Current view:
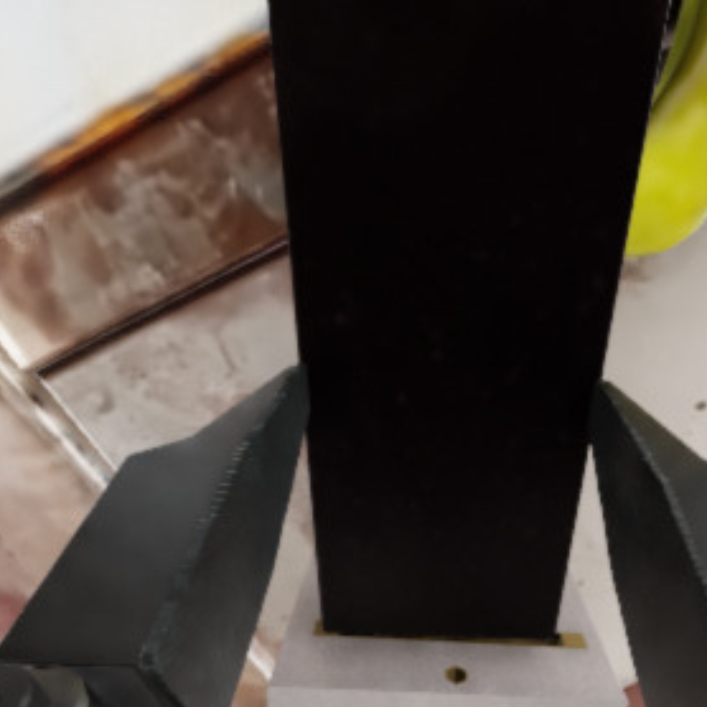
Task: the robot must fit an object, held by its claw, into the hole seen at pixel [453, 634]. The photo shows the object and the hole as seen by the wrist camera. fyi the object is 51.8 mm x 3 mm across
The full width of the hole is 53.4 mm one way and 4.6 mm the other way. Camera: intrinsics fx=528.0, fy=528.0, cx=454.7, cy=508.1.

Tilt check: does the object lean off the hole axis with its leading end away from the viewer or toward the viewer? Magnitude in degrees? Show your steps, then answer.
Leading end at (439, 633)
50 mm back along its center line: (449, 420)
If it were straight, that would be at (466, 421)
The difference has a component of 1.2 px toward the viewer
At about 1.76 px/mm, that's 1.2 / 1.76 = 0.7 mm
Its rear end leans asin(0.7 / 50) = 1° that way, so its leading end points away from the viewer
Final answer: 1° away
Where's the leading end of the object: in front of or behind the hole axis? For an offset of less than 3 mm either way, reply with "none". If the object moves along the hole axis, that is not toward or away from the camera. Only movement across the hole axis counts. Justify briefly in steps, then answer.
Leading end at (439, 633), hole at (453, 634)
Gap along the axis ≈ 4.2 mm
Pushed straight in, it lands at (437, 647)
Its miss has a component of 15.2 px toward the viewer
Scale that way ≈ 2.94 px/mm
Offset = 15.2 / 2.94 = 5.2 mm
Final answer: in front
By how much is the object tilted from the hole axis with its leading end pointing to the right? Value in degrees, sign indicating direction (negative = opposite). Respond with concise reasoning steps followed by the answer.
Leading end at (439, 633)
50 mm back along its center line: (449, 420)
If it were straight, that would be at (466, 421)
The difference has a component of 16.9 px to the left
At about 5.53 px/mm, that's 16.9 / 5.53 = 3.1 mm
Its rear end leans asin(3.1 / 50) = 4° that way, so its leading end points to the right
Final answer: +4
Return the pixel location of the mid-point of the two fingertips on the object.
(451, 383)
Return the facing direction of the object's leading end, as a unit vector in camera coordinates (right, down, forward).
[-0.05, 0.88, 0.47]
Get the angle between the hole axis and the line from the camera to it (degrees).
49
